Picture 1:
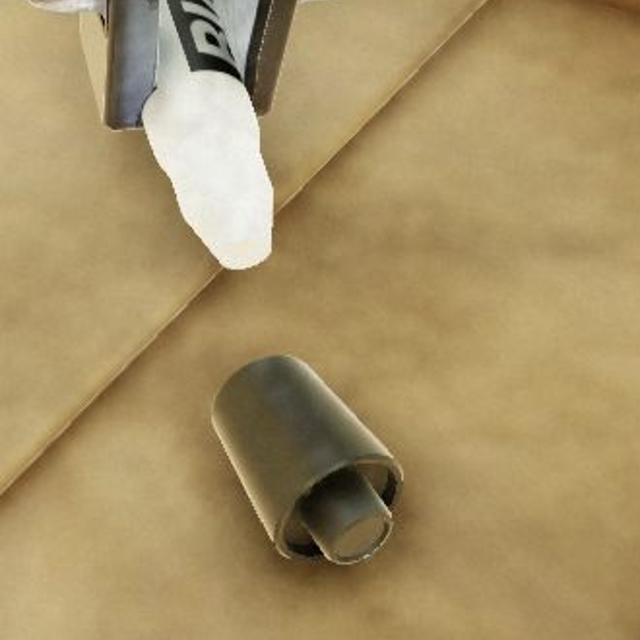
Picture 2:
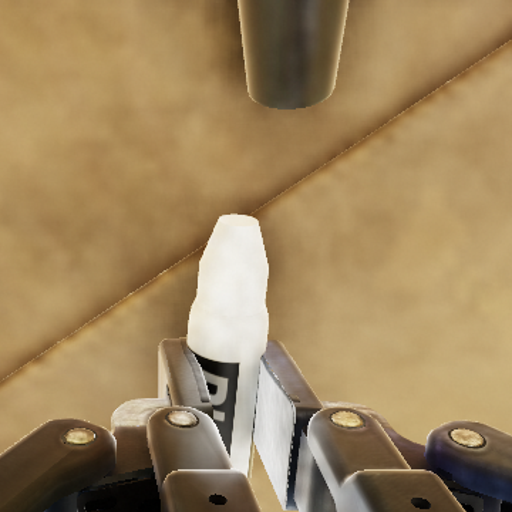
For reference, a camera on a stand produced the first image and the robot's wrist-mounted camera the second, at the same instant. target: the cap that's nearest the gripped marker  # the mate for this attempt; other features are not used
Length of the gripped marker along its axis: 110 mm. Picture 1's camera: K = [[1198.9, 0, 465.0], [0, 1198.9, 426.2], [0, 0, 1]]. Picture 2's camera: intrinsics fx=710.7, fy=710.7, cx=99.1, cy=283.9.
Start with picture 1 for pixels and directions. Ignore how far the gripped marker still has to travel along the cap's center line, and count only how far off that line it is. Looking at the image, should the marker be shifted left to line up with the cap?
Yes
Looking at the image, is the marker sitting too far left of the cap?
No
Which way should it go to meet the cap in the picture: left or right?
Left
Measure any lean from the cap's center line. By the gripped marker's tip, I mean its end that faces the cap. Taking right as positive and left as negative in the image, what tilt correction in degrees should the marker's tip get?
15.6°
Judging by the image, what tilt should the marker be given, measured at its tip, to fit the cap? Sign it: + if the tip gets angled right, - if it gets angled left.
15.6°
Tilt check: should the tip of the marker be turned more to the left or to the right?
right
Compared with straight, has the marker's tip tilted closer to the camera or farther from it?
Farther from the camera.
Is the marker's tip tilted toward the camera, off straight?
No.
